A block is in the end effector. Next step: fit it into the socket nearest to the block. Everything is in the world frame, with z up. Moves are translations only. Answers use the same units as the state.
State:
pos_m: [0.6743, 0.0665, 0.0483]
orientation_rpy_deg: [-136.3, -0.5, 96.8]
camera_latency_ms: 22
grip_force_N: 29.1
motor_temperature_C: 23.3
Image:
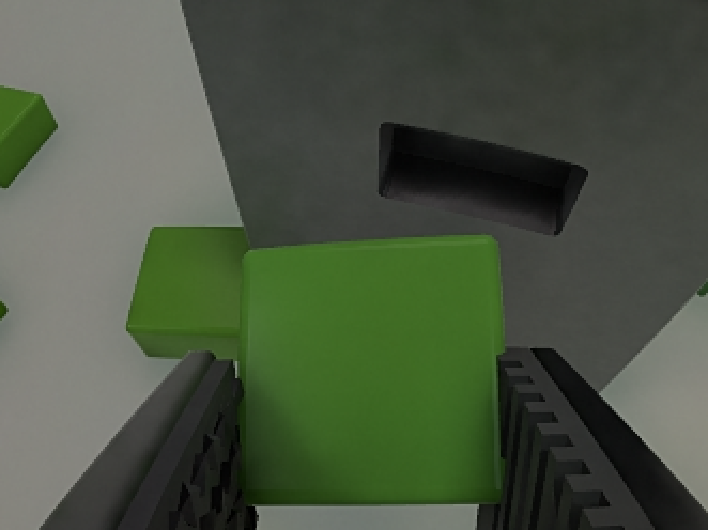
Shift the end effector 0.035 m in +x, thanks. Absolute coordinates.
[0.7093, 0.0665, 0.0483]
